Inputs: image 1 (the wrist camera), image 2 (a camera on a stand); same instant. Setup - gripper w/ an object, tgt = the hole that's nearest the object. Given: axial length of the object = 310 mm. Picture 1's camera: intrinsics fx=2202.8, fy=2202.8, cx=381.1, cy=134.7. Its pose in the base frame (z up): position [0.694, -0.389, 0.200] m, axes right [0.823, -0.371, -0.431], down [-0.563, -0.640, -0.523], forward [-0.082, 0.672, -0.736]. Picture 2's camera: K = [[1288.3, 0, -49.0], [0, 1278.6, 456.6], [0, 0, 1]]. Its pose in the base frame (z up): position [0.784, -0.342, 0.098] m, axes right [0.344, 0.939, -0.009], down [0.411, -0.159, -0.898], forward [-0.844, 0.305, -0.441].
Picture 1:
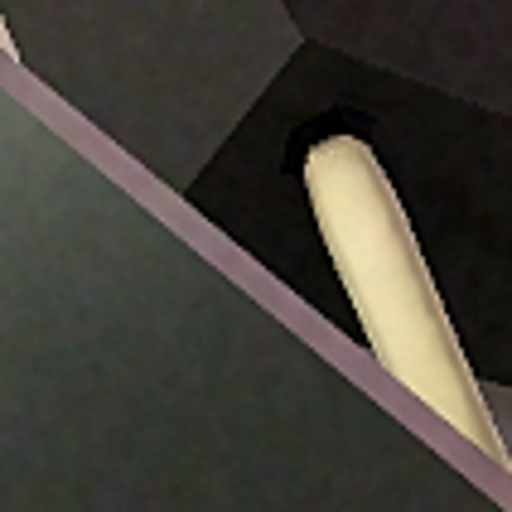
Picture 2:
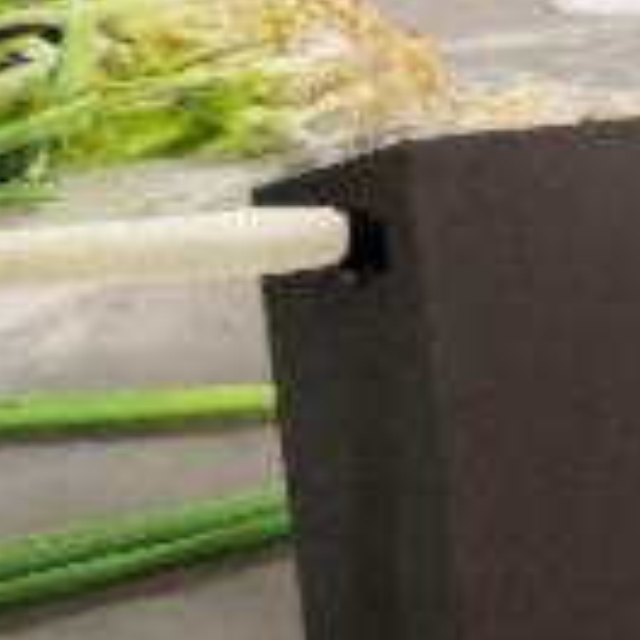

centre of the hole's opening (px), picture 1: (328, 144)
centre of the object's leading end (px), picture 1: (330, 149)
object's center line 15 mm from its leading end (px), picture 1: (383, 270)
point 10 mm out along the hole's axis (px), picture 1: (369, 219)
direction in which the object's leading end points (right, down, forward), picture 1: [-0.31, -0.67, 0.68]
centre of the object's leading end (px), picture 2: (344, 234)
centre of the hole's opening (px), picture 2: (360, 249)
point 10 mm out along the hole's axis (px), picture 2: (280, 260)
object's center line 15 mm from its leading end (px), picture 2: (216, 245)
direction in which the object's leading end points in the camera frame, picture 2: [0.96, -0.12, 0.25]
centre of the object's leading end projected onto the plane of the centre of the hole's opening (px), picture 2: (364, 232)
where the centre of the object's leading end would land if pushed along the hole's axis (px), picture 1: (320, 131)

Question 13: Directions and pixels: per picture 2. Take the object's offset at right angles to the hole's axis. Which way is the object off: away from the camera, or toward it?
toward

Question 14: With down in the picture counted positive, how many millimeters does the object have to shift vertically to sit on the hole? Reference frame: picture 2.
1.8 mm

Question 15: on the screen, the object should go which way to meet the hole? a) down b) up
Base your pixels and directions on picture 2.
a

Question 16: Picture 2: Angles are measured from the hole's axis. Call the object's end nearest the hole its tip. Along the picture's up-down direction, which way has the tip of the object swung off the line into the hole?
Downward

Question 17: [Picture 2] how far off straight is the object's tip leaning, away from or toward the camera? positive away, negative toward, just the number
-3°

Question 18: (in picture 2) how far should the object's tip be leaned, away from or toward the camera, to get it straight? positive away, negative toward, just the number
+3°

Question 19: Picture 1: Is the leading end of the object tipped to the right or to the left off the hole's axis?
right

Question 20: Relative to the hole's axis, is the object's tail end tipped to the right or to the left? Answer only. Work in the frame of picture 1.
left

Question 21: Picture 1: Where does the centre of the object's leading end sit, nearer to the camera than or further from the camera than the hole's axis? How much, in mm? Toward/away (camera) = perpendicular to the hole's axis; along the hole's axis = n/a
nearer, 2.0 mm

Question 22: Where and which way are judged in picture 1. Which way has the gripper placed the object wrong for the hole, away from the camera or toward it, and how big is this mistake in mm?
Toward the camera, 2.0 mm.
